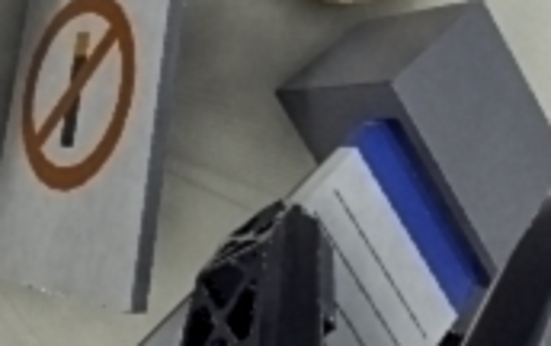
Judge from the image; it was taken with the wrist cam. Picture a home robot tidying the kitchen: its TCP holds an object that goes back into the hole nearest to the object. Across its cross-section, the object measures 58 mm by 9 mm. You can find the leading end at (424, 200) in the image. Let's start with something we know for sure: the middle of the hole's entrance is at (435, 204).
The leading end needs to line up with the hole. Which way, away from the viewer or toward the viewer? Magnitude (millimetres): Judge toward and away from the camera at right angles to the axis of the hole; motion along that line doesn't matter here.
2.4 mm away

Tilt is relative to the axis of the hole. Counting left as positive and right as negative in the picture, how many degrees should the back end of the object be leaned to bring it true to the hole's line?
2°

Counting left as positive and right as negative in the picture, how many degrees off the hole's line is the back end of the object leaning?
-2°

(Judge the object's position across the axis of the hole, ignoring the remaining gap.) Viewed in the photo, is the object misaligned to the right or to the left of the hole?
Left

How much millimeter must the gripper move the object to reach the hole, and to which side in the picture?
3.0 mm to the right
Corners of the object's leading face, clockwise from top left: (368, 119), (385, 119), (479, 279), (460, 275)
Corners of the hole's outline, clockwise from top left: (373, 118), (397, 117), (497, 290), (470, 284)
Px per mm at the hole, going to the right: 3.6
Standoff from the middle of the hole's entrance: 2.9 mm
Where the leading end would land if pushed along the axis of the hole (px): (430, 193)
